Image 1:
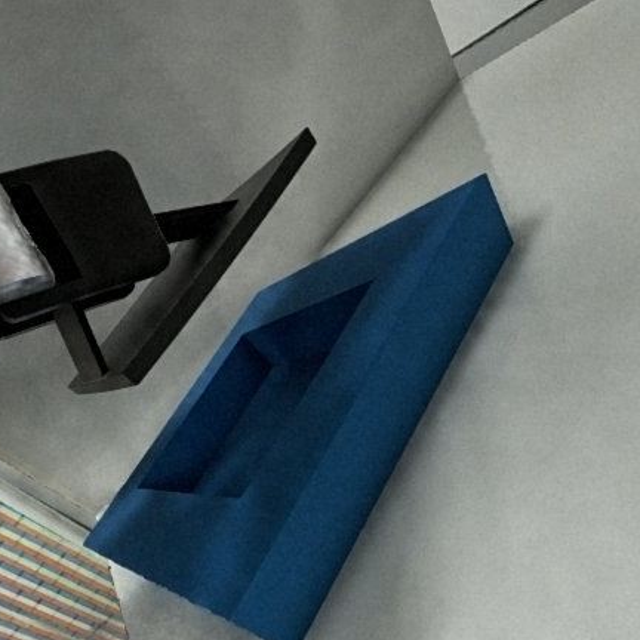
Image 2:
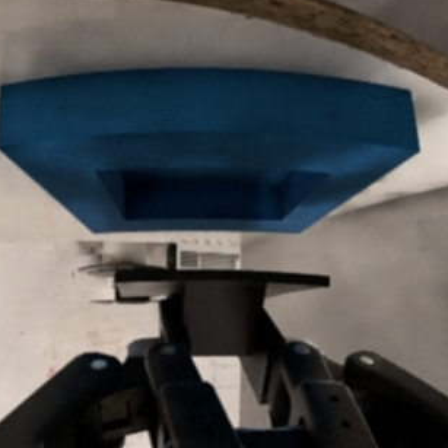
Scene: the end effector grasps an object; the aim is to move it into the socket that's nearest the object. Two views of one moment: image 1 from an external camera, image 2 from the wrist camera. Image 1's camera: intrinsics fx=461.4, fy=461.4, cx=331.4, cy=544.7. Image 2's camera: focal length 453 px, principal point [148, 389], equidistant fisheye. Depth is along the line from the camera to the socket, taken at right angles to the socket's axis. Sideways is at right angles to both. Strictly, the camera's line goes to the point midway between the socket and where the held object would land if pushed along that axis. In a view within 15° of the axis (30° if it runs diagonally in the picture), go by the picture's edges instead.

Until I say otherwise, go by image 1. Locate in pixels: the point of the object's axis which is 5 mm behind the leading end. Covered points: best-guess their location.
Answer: [165, 276]
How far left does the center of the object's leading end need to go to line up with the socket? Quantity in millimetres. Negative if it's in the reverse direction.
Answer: 8
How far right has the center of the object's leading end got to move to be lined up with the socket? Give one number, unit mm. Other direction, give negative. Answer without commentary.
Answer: -8
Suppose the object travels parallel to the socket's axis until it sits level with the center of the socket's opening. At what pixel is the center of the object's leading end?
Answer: [257, 372]
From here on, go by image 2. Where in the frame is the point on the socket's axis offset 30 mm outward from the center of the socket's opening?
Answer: [209, 281]
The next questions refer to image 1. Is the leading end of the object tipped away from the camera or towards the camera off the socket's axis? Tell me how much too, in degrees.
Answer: 0 degrees
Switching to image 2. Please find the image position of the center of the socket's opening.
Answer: [208, 198]
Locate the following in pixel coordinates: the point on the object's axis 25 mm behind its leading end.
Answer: [209, 346]
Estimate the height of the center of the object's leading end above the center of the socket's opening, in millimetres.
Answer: 28 mm
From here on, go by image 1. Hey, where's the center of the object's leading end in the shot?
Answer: [181, 292]
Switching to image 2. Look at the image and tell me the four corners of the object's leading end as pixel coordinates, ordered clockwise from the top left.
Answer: [114, 267], [330, 272], [267, 288], [120, 286]
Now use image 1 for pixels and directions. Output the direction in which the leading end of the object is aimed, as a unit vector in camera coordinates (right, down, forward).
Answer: [0.61, 0.49, 0.62]
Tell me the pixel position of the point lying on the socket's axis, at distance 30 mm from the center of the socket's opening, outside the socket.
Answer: [156, 312]
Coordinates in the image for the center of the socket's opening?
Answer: [241, 395]
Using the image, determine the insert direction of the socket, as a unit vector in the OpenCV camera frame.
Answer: [0.60, 0.51, 0.62]
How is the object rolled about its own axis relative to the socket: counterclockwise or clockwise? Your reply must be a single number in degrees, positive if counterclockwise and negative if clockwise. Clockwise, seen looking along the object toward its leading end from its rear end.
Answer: -6
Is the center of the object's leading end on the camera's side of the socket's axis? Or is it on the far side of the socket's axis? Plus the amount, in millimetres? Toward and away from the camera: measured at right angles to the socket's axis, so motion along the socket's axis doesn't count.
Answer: Far side, 4 mm
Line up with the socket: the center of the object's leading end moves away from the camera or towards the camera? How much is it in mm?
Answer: Towards, 4 mm
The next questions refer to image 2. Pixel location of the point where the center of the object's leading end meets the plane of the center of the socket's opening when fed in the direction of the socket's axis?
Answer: [207, 204]
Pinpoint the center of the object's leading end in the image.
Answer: [208, 279]
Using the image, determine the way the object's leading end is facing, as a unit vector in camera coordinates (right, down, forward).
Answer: [-0.01, -0.99, -0.14]
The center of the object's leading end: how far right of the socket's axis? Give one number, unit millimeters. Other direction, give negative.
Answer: 0
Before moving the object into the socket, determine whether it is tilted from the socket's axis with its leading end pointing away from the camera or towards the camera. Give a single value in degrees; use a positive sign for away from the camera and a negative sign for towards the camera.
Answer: 1
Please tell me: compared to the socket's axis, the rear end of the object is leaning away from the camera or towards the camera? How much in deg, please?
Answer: Towards, 1 degree
